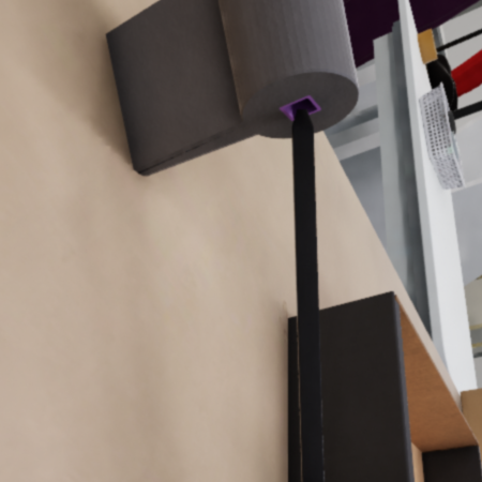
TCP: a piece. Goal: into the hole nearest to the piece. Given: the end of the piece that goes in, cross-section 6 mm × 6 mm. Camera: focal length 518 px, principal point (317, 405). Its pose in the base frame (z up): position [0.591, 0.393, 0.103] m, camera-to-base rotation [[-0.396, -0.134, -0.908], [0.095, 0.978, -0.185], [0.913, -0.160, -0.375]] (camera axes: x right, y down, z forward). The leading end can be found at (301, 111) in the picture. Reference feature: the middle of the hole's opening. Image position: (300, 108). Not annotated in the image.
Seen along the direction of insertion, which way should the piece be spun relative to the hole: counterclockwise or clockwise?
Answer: It should be spun counterclockwise.
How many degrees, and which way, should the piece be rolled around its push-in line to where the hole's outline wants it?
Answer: 25° counterclockwise.
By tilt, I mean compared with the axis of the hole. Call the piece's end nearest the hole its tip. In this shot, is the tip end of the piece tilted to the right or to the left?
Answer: It's tilted to the right.
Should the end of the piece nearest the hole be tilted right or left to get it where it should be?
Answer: left
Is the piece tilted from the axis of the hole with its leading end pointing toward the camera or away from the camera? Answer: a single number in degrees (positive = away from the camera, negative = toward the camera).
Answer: +5
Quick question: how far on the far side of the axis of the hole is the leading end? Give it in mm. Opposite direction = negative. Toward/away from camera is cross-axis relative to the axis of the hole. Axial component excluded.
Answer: +0.3
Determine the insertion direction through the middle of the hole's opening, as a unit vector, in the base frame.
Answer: [0.25, -0.97, 0.00]
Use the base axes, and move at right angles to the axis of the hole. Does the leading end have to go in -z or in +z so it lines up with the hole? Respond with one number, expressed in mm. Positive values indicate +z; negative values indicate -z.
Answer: -0.1
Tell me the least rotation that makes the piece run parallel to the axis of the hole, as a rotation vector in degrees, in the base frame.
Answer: [7, 2, 7]
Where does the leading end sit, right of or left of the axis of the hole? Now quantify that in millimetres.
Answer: 0.2 mm right
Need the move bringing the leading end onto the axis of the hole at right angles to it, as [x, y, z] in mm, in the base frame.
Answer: [0.4, 0.1, -0.1]
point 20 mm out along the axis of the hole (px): (314, 179)
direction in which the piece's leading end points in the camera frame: [-0.03, -1.00, 0.03]
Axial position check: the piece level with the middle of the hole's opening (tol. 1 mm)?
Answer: yes
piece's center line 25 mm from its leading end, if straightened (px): (318, 199)
